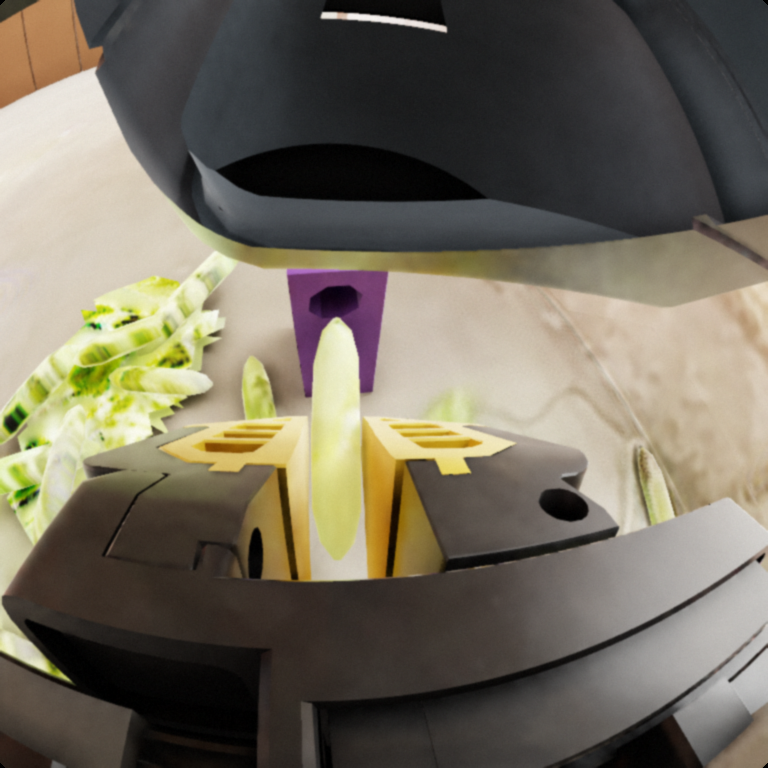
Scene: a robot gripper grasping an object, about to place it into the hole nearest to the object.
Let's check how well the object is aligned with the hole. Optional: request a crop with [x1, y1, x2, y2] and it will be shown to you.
[180, 220, 470, 510]
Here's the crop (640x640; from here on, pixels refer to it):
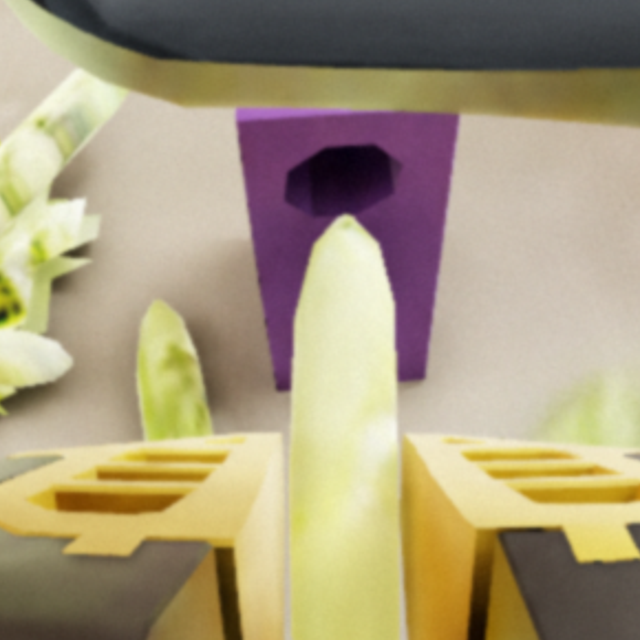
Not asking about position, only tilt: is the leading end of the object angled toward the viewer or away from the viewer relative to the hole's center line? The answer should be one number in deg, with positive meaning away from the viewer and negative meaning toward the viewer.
-14
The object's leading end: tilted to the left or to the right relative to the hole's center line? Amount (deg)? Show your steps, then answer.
Leading end at [345, 217]
50 mm back along its center line: [343, 582]
If it were straight, that would be at [385, 561]
The difference has a component of 47.1 px to the left
At about 8.54 px/mm, that's 47.1 / 8.54 = 5.5 mm
Its tail end leans asin(5.5 / 50) = 6° that way, so its leading end points to the right
Final answer: 6° right
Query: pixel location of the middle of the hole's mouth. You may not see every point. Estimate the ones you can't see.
[342, 182]
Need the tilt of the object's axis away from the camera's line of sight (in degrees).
62
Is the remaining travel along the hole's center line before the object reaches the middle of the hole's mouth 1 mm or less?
no
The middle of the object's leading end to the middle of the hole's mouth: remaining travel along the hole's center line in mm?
7.1 mm
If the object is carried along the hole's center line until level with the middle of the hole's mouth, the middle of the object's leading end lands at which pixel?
[341, 182]
